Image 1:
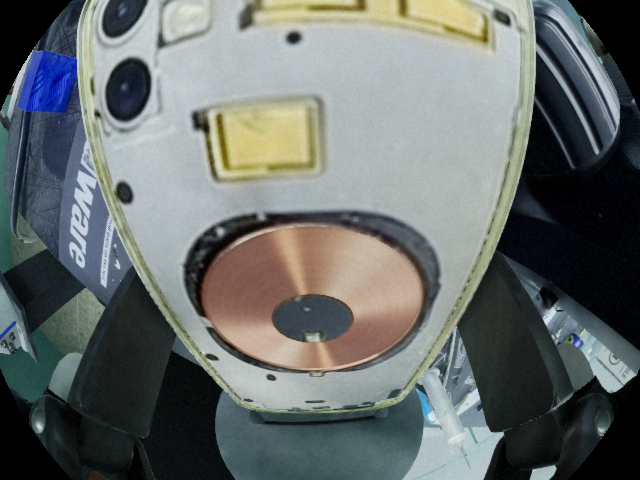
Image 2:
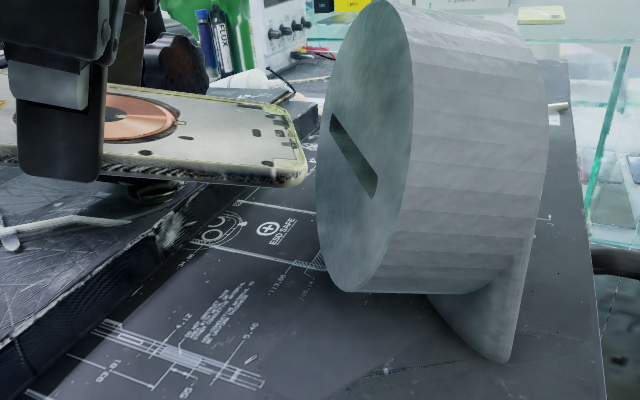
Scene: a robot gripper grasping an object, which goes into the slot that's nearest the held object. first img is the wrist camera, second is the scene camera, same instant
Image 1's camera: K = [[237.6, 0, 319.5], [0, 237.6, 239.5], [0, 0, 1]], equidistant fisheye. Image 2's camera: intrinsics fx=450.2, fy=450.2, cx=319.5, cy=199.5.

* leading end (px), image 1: (320, 406)
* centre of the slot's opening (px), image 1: (318, 416)
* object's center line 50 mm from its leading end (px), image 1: (316, 362)
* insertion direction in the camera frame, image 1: [0.03, 0.83, 0.56]
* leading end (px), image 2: (297, 141)
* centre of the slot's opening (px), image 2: (349, 149)
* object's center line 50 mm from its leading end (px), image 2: (172, 128)
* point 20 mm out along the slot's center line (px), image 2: (303, 144)
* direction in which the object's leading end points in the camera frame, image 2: [0.97, 0.07, 0.25]
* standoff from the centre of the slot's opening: 22.4 mm
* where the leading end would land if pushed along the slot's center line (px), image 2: (348, 147)
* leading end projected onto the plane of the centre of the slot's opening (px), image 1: (321, 417)

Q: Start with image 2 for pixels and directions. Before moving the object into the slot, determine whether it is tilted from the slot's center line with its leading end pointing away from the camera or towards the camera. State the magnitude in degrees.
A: 0°

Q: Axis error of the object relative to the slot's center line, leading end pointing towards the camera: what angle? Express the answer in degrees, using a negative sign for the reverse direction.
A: 0

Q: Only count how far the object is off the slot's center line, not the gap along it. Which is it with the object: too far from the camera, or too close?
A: Too far from the camera, 1.5 mm.

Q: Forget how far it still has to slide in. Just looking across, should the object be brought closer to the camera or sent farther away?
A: closer

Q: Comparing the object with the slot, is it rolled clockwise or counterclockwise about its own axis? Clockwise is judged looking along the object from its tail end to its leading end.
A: clockwise

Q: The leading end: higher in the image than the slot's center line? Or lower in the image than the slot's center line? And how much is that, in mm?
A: higher, 1.1 mm

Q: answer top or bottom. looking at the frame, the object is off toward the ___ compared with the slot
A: top

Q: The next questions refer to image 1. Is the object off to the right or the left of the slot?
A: It's off to the right.

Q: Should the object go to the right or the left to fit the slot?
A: It should go to the left.

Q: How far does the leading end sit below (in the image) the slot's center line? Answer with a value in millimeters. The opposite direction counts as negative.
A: 0.4
